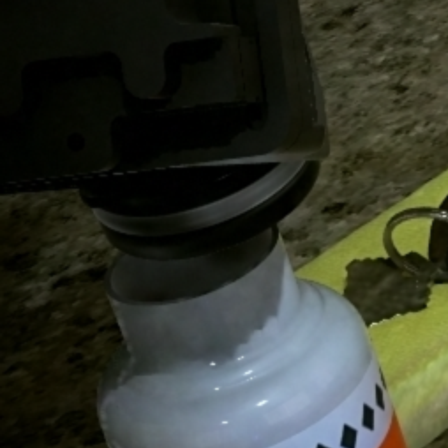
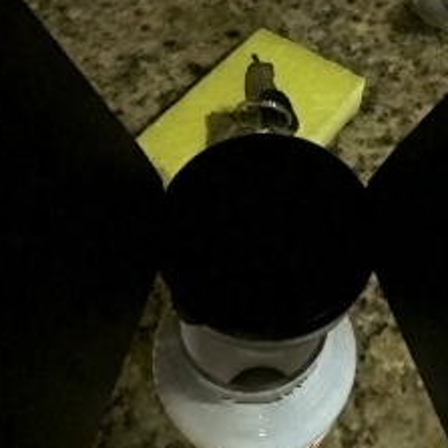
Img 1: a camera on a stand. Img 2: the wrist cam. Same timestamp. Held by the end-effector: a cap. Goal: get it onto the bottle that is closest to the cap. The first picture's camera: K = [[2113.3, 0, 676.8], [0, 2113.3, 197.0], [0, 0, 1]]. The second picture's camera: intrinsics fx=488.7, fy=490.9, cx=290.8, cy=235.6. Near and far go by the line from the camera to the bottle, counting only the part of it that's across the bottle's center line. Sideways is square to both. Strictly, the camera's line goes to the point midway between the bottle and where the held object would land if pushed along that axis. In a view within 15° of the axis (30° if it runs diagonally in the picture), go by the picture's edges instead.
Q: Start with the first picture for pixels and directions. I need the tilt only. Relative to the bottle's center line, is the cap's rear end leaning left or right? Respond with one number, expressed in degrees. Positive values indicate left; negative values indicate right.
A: 2

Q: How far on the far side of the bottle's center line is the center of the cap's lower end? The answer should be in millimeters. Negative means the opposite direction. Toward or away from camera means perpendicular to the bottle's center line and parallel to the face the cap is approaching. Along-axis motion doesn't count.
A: 8.0

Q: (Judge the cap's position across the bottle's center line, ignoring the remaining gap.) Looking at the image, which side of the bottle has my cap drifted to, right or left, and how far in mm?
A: Right, 7.2 mm

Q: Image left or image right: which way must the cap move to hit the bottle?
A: Image left

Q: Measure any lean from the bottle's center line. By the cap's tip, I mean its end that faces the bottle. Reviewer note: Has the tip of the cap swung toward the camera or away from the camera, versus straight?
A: The tip has swung 6° away from the camera.

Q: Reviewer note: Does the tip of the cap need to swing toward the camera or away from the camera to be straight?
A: The tip needs to swing 6° toward the camera.
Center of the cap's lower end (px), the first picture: [212, 192]
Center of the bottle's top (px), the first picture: [191, 256]
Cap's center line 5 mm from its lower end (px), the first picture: [203, 169]
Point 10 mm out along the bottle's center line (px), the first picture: [173, 207]
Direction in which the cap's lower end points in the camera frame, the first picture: [0.20, 0.80, 0.56]
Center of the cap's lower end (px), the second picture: [267, 252]
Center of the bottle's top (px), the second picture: [252, 313]
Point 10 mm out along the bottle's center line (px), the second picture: [250, 293]
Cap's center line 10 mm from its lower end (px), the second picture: [267, 232]
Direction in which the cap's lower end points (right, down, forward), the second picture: [-0.05, 0.40, 0.92]
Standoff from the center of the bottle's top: 6.7 mm
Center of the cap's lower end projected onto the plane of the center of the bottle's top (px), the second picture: [267, 267]
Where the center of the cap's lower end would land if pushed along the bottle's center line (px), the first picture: [224, 224]

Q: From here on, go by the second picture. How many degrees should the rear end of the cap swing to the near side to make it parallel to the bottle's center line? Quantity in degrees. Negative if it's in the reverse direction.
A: -6

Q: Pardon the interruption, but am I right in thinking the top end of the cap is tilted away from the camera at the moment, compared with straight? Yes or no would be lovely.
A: No
